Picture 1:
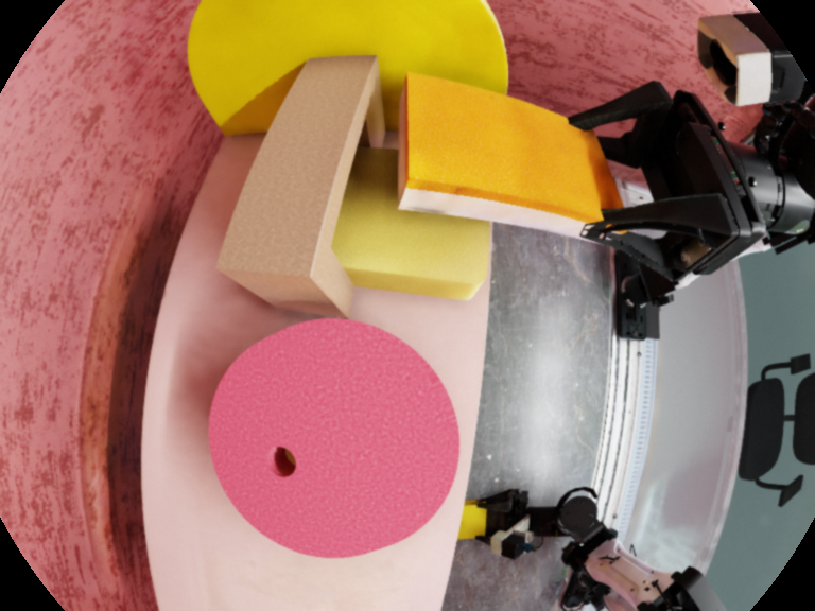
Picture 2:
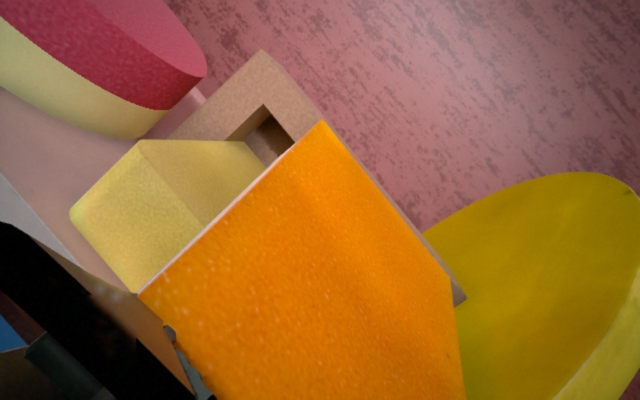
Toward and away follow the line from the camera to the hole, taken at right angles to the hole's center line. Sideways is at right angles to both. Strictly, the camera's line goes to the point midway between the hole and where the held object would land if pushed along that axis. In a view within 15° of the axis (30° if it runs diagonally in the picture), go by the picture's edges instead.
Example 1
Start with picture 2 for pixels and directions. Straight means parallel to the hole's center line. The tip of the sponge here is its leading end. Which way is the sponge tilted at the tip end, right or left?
Right
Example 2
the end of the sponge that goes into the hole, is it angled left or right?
right
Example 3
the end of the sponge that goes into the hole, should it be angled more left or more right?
left
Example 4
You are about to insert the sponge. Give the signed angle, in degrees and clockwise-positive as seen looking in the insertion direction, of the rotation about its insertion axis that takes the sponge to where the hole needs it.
-1.7°
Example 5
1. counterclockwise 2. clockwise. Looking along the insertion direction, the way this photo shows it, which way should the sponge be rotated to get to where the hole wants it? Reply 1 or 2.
1
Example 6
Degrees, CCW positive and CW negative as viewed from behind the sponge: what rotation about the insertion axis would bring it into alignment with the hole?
1.7°
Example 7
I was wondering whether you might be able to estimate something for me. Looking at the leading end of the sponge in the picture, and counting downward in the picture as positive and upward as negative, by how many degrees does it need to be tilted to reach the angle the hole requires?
+14.4°
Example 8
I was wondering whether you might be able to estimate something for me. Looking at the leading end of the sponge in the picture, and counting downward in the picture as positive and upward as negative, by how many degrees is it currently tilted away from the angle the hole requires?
-14.4°
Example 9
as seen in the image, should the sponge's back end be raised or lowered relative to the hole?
it should be raised.
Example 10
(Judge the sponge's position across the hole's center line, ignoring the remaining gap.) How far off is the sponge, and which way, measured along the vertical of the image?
6 mm toward the bottom
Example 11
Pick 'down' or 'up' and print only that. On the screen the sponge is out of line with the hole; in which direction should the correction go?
up
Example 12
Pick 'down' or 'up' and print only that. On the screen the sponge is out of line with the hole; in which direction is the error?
down
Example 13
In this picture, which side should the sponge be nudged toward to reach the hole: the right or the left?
It should be nudged toward the left.
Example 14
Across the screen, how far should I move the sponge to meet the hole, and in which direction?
26 mm to the left
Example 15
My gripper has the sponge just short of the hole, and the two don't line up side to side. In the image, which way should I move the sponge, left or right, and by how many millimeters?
Left, 26 mm
